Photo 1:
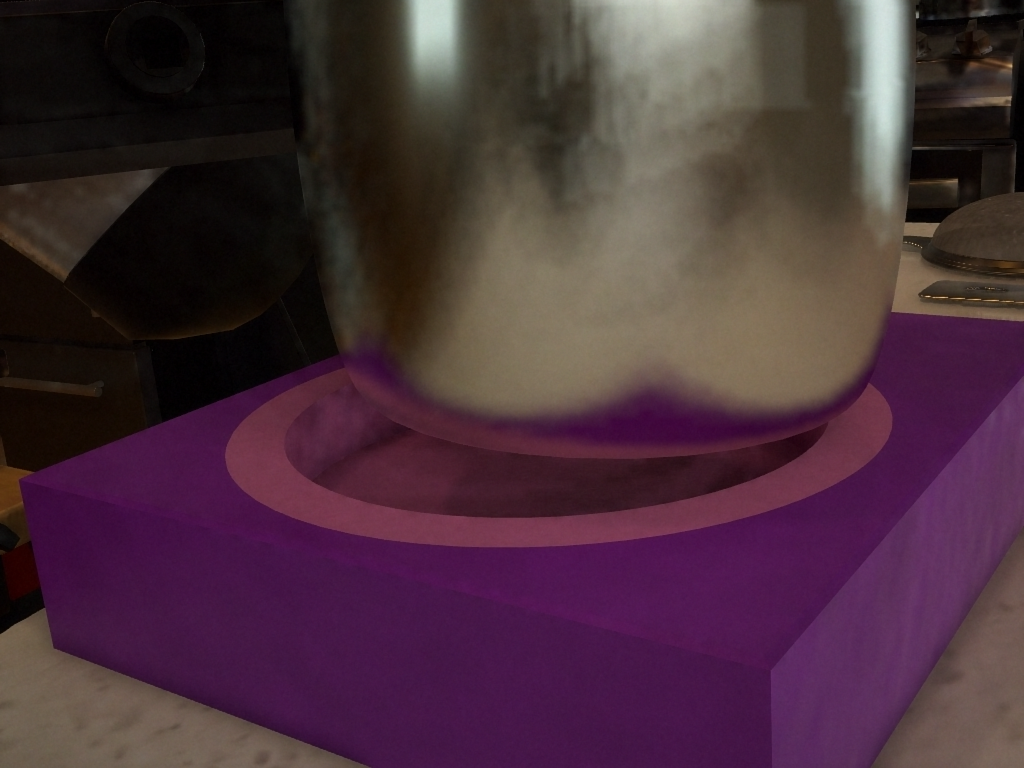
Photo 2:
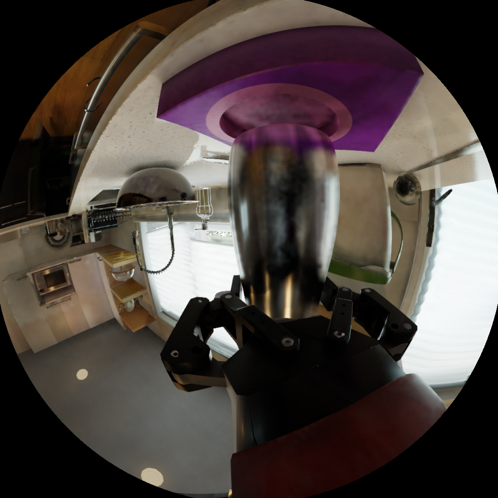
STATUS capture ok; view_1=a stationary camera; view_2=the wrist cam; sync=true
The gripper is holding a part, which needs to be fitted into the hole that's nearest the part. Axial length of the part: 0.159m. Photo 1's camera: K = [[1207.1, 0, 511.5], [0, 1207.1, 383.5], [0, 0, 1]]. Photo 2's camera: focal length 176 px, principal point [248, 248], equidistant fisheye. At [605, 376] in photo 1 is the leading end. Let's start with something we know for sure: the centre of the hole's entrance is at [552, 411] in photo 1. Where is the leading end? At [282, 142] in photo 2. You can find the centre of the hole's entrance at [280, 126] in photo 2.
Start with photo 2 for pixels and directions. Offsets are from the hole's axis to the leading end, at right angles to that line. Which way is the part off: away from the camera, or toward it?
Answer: away
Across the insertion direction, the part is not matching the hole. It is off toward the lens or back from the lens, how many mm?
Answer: Back from the lens, 12.3 mm.
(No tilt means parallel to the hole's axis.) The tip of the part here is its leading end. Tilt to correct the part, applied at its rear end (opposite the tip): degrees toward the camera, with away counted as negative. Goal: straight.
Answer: 2.0°
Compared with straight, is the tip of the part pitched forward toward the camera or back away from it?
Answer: The tip is pitched forward toward the camera.
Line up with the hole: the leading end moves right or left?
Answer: Left
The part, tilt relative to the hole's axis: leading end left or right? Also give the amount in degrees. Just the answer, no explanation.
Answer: Left, 1.9°
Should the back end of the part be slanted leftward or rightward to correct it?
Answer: It should be slanted leftward.
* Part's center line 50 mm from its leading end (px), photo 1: [604, 40]
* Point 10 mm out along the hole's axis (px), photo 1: [548, 353]
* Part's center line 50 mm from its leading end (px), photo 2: [285, 203]
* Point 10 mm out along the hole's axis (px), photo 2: [281, 138]
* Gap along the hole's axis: 0.81 cm
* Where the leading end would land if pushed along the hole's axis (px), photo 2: [281, 133]
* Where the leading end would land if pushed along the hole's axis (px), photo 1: [608, 425]
